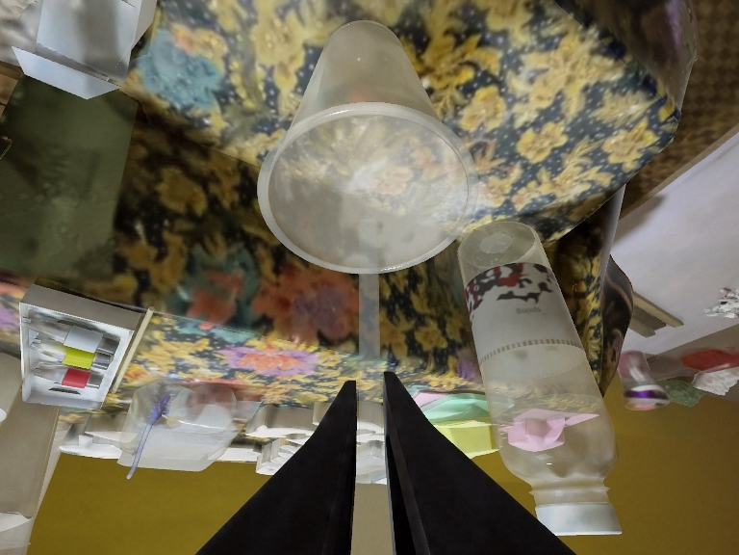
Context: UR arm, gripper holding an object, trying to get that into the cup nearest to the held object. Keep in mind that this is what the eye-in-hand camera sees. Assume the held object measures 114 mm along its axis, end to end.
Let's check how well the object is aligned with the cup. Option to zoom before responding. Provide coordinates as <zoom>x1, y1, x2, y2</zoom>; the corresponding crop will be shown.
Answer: <zoom>160, 10, 490, 340</zoom>
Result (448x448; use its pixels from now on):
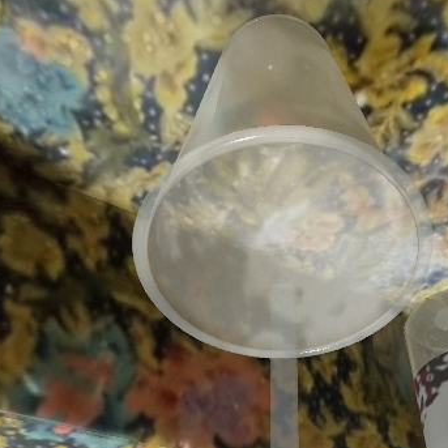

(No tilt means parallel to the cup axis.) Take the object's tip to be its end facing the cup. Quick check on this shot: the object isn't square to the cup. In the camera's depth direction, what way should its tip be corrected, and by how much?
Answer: Away from the camera, 14°

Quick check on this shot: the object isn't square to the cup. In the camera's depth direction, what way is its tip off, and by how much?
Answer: Toward the camera, 14°

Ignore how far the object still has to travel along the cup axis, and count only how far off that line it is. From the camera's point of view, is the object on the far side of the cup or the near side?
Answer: The far side

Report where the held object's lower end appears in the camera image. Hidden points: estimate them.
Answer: x=282, y=283

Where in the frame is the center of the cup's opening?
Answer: x=283, y=271

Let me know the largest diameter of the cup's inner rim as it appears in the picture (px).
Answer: 272 px

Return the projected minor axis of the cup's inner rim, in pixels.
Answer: 208 px

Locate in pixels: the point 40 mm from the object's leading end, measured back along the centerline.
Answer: x=284, y=419

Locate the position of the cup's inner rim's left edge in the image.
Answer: x=149, y=276

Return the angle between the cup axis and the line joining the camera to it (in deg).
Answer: 43°

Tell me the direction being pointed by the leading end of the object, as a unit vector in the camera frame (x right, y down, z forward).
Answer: [-0.01, -0.92, 0.38]

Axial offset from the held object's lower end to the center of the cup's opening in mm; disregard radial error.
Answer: 1.8 mm

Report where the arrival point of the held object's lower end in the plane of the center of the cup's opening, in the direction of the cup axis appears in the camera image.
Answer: x=282, y=279
